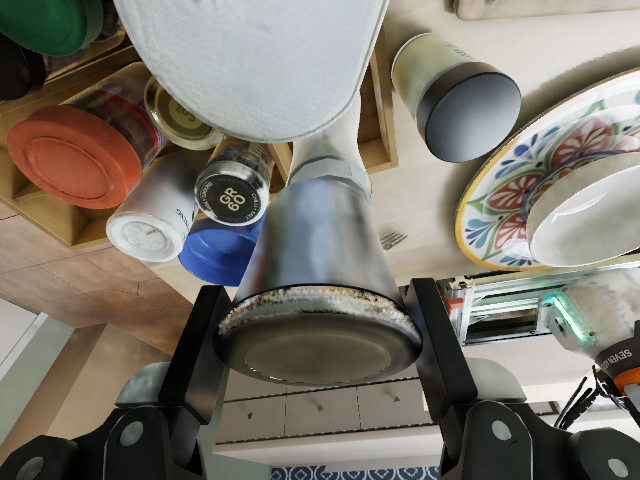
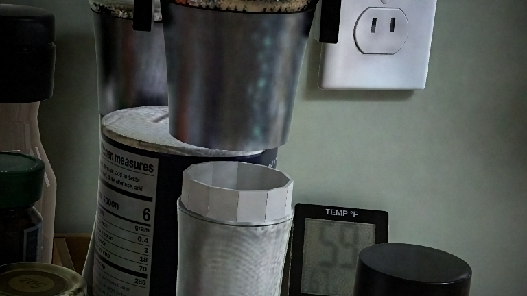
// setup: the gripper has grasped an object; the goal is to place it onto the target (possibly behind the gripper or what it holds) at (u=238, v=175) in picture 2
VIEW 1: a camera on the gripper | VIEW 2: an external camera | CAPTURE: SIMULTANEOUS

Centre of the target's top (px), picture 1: [328, 209]
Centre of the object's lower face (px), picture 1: [319, 221]
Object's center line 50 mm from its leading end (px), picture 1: [318, 322]
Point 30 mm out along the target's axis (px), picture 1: [331, 252]
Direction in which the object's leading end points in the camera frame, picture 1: [0.00, -0.74, 0.67]
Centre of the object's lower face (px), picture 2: [229, 134]
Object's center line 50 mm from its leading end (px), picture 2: [237, 10]
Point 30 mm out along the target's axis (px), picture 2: [245, 102]
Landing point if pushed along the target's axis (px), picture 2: [225, 170]
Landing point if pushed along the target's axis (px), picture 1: [318, 200]

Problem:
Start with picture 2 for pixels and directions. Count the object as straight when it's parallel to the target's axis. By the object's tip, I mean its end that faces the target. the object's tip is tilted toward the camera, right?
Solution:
no

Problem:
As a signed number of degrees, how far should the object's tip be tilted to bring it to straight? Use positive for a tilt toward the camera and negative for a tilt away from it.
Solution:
+2°

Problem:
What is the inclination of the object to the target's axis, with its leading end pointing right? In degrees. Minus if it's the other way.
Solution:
+1

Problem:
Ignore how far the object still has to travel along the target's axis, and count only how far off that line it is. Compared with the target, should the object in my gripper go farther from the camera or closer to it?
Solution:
It should go closer to the camera.

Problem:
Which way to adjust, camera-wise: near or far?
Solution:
Near.

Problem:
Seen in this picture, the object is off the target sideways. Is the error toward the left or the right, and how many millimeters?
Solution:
Toward the left, 5 mm

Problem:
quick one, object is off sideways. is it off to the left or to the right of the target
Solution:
to the left
